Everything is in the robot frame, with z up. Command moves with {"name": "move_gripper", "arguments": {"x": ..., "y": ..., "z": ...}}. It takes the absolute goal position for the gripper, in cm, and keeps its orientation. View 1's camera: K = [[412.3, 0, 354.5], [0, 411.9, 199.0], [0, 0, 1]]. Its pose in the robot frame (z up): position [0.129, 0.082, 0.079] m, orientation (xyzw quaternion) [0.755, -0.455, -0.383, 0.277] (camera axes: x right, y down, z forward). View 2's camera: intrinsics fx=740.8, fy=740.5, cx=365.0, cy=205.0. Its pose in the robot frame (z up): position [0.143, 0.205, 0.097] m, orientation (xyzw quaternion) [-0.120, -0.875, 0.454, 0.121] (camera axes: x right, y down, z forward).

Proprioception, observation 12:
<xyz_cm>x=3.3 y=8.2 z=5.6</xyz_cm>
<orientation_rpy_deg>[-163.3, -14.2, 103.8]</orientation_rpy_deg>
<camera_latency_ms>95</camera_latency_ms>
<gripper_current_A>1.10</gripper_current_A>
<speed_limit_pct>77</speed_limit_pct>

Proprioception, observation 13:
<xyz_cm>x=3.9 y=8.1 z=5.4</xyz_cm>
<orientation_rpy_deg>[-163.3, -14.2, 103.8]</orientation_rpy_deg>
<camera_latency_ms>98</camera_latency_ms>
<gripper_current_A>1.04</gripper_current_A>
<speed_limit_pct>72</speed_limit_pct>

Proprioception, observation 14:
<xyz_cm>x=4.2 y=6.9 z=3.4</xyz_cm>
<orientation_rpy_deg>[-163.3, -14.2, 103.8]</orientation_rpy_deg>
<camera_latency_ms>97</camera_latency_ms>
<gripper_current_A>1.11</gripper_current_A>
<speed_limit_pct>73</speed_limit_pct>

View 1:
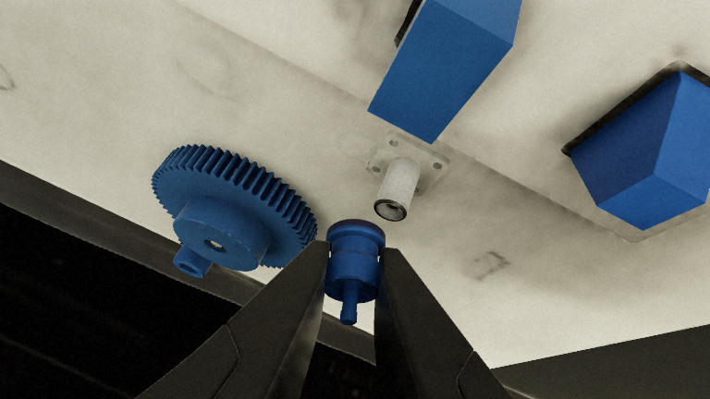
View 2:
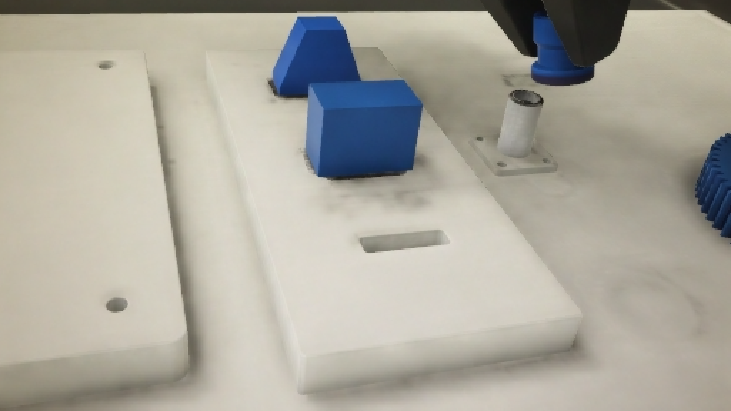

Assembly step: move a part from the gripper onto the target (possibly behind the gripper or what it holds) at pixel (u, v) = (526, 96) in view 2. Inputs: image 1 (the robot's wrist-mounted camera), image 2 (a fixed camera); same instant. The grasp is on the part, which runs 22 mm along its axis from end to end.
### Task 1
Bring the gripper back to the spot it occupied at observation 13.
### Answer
{"name": "move_gripper", "arguments": {"x": 3.9, "y": 8.1, "z": 5.4}}

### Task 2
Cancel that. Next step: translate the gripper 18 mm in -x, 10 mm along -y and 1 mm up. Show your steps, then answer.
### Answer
Now at x=4.2 y=6.9 z=3.4
Move by x=-1.8 y=-1.0 z=0.1
x: 4.2 - 1.8 = 2.4
y: 6.9 - 1.0 = 5.9
z: 3.4 + 0.1 = 3.5
Final answer: {"name": "move_gripper", "arguments": {"x": 2.4, "y": 5.9, "z": 3.5}}
